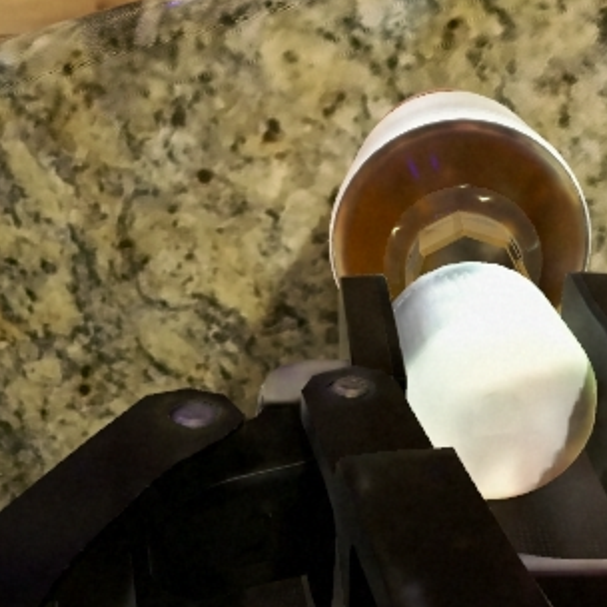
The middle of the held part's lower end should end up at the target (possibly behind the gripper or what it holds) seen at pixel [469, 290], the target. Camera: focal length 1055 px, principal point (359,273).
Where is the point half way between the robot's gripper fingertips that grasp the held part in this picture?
(468,327)
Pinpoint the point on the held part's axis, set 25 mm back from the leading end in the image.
(496,420)
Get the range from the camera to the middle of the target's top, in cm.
21.1 cm
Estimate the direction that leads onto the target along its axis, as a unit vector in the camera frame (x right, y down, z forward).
[0.05, -0.23, 0.97]
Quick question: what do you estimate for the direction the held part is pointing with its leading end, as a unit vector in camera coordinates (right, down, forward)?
[-0.06, -0.34, 0.94]
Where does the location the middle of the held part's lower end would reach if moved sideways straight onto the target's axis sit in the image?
(481,346)
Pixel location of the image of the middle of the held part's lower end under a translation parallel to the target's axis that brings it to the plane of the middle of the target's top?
(458,292)
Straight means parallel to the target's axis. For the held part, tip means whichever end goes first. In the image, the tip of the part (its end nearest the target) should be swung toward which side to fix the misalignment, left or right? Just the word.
right
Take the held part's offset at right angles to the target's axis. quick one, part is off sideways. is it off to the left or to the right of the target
to the left
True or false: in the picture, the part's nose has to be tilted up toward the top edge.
False
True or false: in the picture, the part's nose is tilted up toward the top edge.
True
